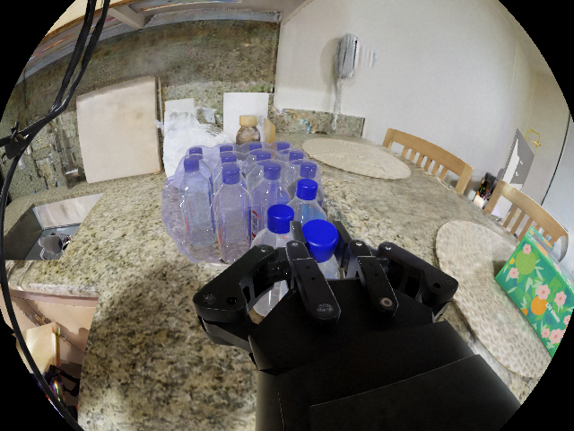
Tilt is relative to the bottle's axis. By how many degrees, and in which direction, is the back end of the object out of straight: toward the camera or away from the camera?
11°, toward the camera
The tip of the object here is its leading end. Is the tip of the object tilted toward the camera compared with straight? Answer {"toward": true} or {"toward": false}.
{"toward": false}
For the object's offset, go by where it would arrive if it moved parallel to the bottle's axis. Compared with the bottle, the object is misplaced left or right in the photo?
Left
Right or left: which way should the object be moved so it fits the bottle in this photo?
right
